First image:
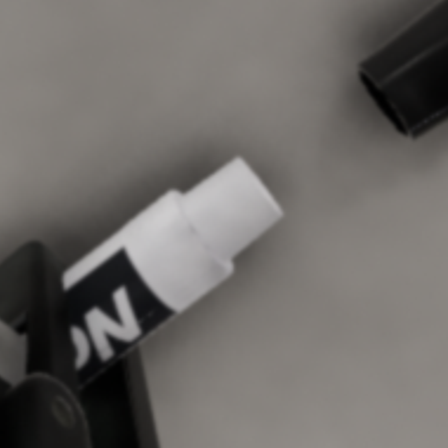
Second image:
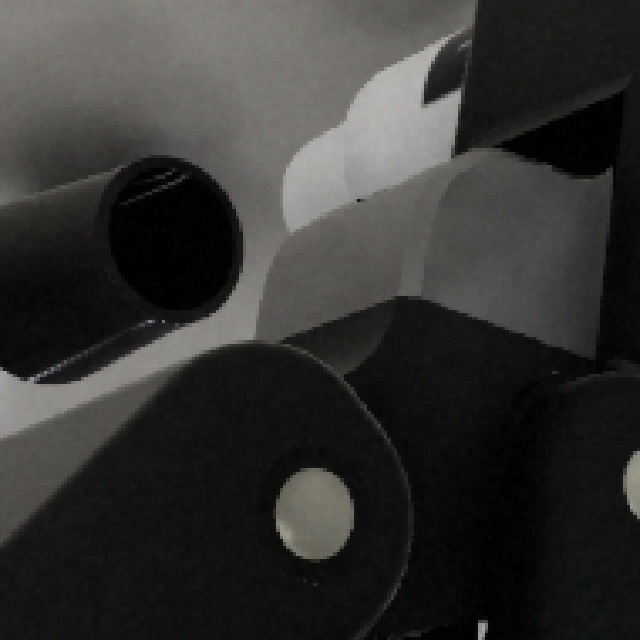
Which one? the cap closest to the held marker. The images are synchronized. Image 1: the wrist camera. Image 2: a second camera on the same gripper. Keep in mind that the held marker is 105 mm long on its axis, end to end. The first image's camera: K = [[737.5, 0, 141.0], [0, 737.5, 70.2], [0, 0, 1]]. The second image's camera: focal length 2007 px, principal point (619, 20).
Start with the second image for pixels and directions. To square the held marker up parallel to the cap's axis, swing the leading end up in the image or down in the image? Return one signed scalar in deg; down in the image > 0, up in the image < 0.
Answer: -2
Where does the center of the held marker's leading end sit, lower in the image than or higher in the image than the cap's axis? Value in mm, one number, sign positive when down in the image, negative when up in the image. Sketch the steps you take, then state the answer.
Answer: Leading end at (344, 206), cap at (173, 238)
Gap along the axis ≈ 24.5 mm
Pushed straight in, it lands at (180, 269)
Its miss has a component of 32.0 px down in the image
Scale that way ≈ 11.03 px/mm
Offset = 32.0 / 11.03 = 2.9 mm
So: 2.9
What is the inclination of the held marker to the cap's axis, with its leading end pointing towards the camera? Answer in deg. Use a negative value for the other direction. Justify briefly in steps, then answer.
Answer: If it were straight, the held marker would be seen about 40° from end-on
It's seen about 37° from end-on
Its rear end leans 40 - 37 = 3° towards the camera, so its leading end points away from the camera
So: -3
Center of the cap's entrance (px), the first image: (383, 103)
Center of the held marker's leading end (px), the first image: (260, 185)
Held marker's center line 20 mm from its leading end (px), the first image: (166, 257)
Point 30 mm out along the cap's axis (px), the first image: (233, 202)
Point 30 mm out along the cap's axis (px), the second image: (377, 155)
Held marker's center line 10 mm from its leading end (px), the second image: (414, 175)
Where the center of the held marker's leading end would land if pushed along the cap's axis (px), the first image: (385, 102)
